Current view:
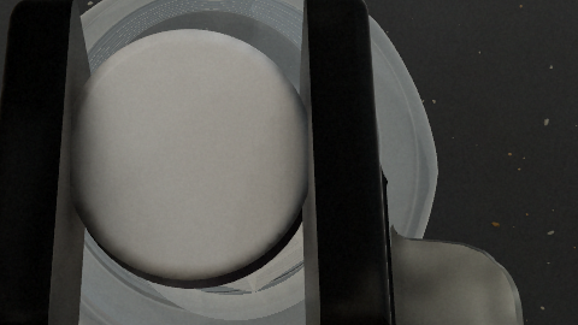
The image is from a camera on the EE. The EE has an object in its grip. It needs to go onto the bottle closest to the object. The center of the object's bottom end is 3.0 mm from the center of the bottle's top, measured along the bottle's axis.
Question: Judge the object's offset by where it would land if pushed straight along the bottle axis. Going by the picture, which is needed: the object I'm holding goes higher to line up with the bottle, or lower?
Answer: lower
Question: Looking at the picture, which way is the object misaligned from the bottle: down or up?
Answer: Up
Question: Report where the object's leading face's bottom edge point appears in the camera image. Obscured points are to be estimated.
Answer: x=192, y=288
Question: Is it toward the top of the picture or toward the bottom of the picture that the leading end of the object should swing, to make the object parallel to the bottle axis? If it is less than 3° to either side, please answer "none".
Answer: up
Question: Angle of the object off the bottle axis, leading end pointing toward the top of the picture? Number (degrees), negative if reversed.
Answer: -8
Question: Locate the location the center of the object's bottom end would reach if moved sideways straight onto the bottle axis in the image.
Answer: x=236, y=201
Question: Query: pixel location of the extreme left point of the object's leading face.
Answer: x=70, y=165
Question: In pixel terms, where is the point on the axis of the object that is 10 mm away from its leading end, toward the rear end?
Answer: x=189, y=157
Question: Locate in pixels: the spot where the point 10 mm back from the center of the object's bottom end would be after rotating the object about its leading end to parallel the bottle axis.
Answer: x=192, y=170
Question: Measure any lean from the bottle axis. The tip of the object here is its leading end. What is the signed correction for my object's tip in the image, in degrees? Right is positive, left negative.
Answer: -2°
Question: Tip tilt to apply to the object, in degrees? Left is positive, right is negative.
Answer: +2°
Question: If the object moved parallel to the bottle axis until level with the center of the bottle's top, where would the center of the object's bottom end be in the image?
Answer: x=192, y=163
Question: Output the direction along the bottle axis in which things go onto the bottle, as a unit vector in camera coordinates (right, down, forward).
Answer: [-0.01, 0.01, 1.00]
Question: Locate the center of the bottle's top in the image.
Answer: x=236, y=199
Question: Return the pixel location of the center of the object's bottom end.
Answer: x=192, y=164
